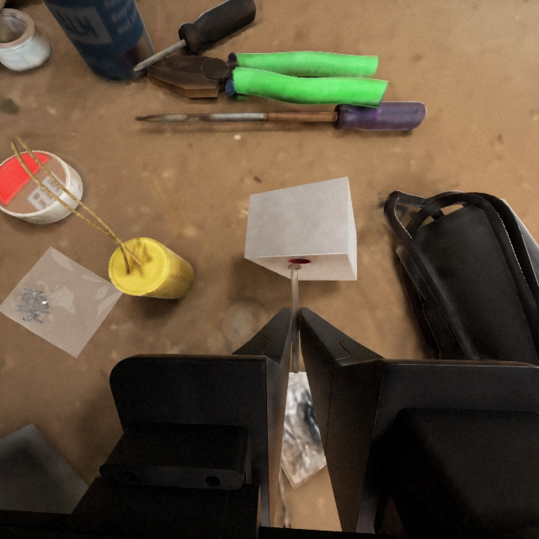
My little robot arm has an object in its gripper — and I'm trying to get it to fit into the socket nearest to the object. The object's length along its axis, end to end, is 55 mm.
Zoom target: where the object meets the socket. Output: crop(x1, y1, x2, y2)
crop(230, 230, 330, 330)
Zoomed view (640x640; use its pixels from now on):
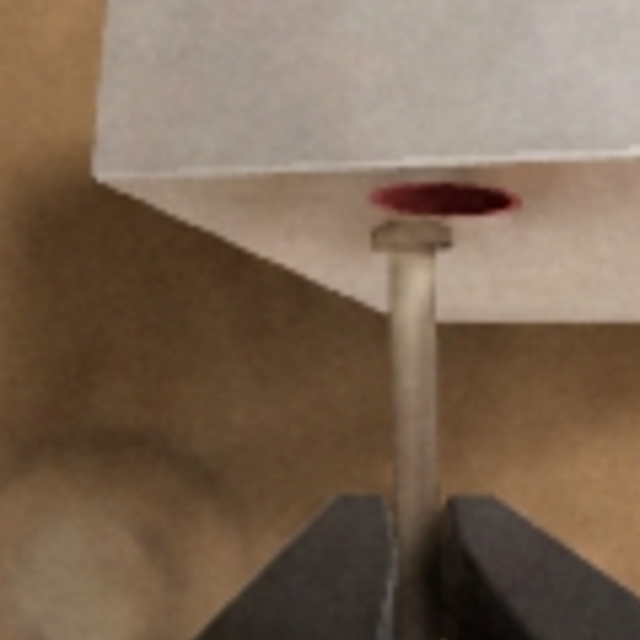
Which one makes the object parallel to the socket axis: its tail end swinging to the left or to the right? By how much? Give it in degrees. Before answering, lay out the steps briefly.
Leading end at (411, 220)
30 mm back along its center line: (416, 594)
If it were straight, that would be at (394, 604)
The difference has a component of 21.7 px to the right
At about 12.88 px/mm, that's 21.7 / 12.88 = 1.7 mm
Its tail end leans asin(1.7 / 30) = 3° that way, so its leading end points to the left
Answer: 3° left
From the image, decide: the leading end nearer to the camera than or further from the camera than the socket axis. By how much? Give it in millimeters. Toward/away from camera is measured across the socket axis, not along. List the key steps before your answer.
Leading end at (411, 220), socket at (444, 201)
Gap along the axis ≈ 3.0 mm
Pushed straight in, it lands at (413, 184)
Its miss has a component of 15.4 px nearer to the camera
Scale that way ≈ 2.79 px/mm
Offset = 15.4 / 2.79 = 5.5 mm
Answer: 5.5 mm nearer
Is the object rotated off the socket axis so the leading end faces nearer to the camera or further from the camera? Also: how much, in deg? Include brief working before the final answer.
If it were straight, the object would be seen about 78° from end-on
It's seen about 89° from end-on
Its tail end leans 89 - 78 = 11° further from the camera, so its leading end points nearer to the camera
Answer: 11° nearer
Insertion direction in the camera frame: [0.07, -0.98, 0.18]
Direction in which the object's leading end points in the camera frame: [-0.01, -1.00, 0.00]
